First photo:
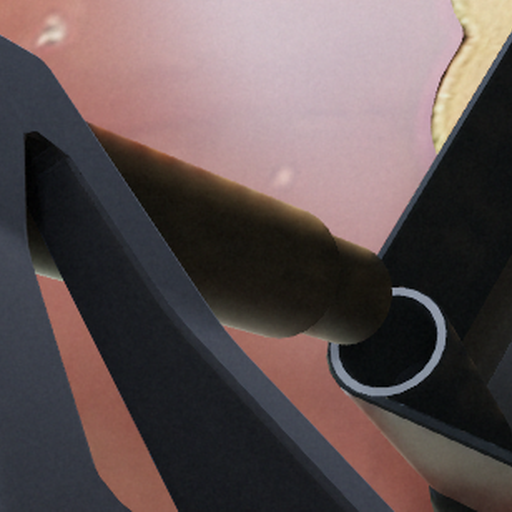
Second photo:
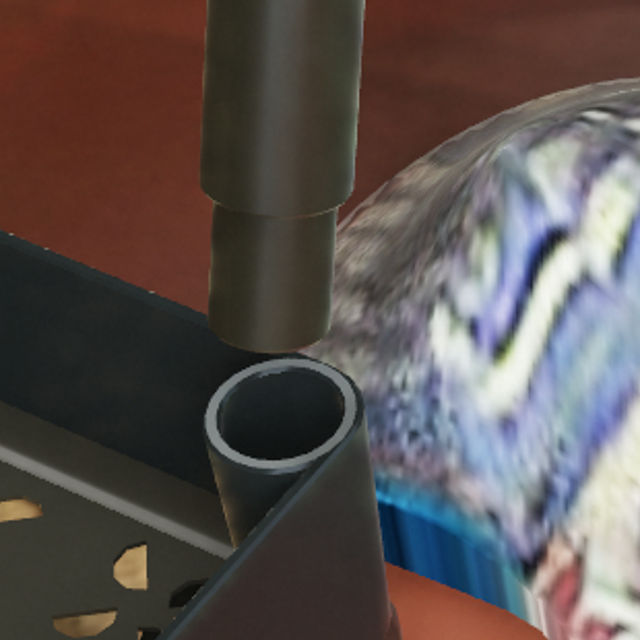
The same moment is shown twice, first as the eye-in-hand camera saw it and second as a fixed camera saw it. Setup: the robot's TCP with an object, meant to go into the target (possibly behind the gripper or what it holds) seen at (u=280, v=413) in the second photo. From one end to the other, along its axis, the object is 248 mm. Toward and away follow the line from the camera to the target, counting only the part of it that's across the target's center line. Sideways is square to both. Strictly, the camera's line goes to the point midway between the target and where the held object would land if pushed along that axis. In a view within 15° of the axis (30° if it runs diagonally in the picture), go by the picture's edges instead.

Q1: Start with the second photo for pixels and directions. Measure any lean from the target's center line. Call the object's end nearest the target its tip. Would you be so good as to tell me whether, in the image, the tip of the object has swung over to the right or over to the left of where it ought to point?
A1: It has swung 12.7° over to the left.
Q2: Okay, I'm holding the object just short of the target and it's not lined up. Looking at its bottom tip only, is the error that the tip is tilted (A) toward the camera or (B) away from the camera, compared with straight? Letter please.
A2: A
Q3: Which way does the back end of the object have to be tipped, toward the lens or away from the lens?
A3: Toward the lens
